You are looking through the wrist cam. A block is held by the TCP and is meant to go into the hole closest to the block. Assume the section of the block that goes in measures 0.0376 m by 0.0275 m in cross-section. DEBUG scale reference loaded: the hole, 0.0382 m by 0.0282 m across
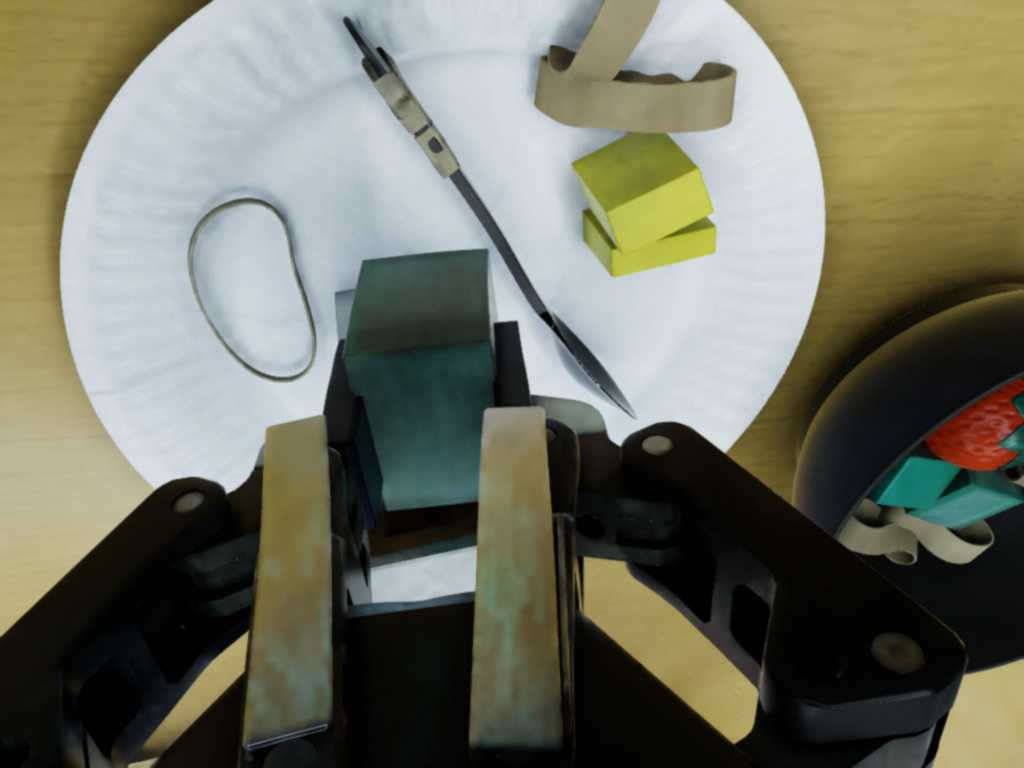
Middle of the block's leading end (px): (450, 450)
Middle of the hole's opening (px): (437, 463)
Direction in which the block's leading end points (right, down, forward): [0.11, 0.81, 0.58]
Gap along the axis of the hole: 3.1 mm
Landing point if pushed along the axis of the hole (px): (452, 460)
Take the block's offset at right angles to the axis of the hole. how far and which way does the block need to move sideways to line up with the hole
3.5 mm left
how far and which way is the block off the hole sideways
3.5 mm right
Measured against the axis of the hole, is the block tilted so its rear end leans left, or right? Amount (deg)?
Left, 1°
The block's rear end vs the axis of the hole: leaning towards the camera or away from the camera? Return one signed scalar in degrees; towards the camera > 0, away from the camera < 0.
-3
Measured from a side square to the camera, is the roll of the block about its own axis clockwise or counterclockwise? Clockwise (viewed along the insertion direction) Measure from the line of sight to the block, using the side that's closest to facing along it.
Clockwise
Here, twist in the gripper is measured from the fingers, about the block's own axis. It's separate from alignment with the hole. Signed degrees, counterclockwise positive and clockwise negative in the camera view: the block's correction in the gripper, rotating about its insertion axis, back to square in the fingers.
2°
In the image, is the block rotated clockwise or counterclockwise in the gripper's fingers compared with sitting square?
clockwise
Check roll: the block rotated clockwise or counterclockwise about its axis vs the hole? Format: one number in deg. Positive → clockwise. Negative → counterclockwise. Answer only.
+10
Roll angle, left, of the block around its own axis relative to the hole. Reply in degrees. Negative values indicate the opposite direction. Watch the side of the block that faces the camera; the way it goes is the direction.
+10
